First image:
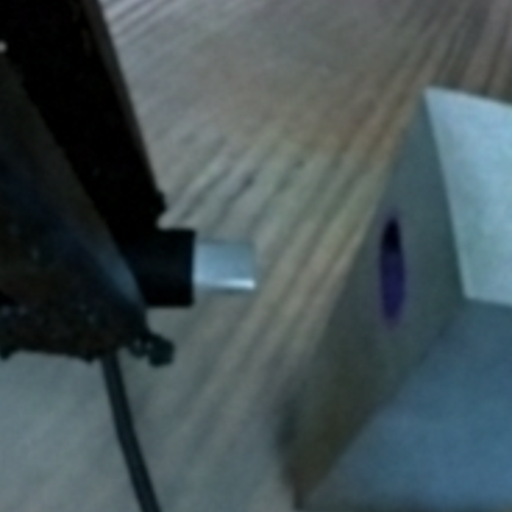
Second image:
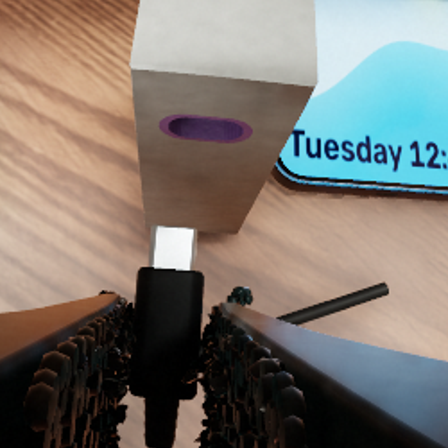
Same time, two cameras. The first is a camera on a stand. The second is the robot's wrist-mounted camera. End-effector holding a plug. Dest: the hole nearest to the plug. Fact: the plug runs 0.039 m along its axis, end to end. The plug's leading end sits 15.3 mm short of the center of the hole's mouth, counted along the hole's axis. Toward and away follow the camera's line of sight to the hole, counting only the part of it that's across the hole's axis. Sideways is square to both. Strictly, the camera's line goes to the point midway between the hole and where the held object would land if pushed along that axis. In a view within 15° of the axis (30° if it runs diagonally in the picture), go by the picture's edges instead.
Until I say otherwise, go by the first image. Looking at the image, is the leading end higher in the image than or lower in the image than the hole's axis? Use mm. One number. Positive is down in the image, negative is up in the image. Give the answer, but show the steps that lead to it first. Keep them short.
Leading end at (255, 267), hole at (391, 267)
Gap along the axis ≈ 15.3 mm
Pushed straight in, it lands at (369, 279)
Its miss has a component of 14.7 px down in the image
Scale that way ≈ 7.82 px/mm
Offset = 14.7 / 7.82 = 1.9 mm
So: 1.9

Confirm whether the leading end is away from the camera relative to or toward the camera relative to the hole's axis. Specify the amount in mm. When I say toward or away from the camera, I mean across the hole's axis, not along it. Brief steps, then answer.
The first image: leading end at (255, 267), hole at (391, 267)
The second image: leading end at (174, 227), hole at (205, 129)
Let g be the gap along the axis, d the offset away from the first image's camera, and s the offset downward in the first image
s ≈ 1.9 mm
In the first image it looks 17.4 mm out along the axis: 0.96 g + 0.29 d = 17.4
In the second image it looks -4.3 mm across the axis (right is positive): -0.61 d + 0.79 s = -4.3
Solving: g = 15.3 mm, d = 9.5 mm
So: 9.5 mm away

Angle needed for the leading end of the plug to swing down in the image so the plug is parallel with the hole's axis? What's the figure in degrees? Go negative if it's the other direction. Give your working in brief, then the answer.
Leading end at (255, 267)
10 mm back along its center line: (178, 267)
If it were straight, that would be at (178, 262)
The difference has a component of 4.5 px down in the image
At about 7.54 px/mm, that's 4.5 / 7.54 = 0.6 mm
Its rear end leans asin(0.6 / 10) = 3° that way, so its leading end points up in the image
So: 3
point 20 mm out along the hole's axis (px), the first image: (222, 250)
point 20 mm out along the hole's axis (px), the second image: (197, 243)
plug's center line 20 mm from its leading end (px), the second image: (166, 340)
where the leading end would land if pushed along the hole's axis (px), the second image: (181, 147)

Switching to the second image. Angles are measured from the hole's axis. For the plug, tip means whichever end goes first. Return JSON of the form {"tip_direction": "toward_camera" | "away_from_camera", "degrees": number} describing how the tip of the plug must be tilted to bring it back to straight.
{"tip_direction": "away_from_camera", "degrees": 6}

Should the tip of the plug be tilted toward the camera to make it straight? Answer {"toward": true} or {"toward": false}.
{"toward": false}
